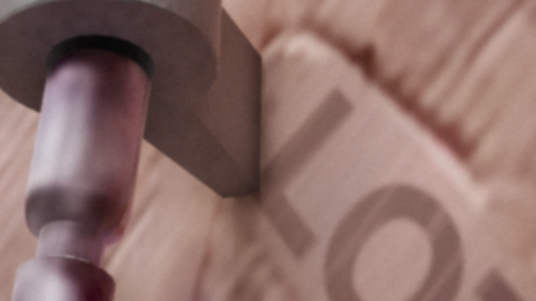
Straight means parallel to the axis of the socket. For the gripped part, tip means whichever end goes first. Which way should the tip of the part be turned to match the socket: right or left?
Left

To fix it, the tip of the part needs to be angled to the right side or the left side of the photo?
It needs to be angled to the left side.

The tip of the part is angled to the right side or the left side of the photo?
It is angled to the right side.

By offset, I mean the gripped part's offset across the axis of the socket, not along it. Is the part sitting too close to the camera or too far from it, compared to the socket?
Too close

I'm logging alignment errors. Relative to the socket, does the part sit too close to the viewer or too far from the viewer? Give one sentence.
It sits too close to the viewer.
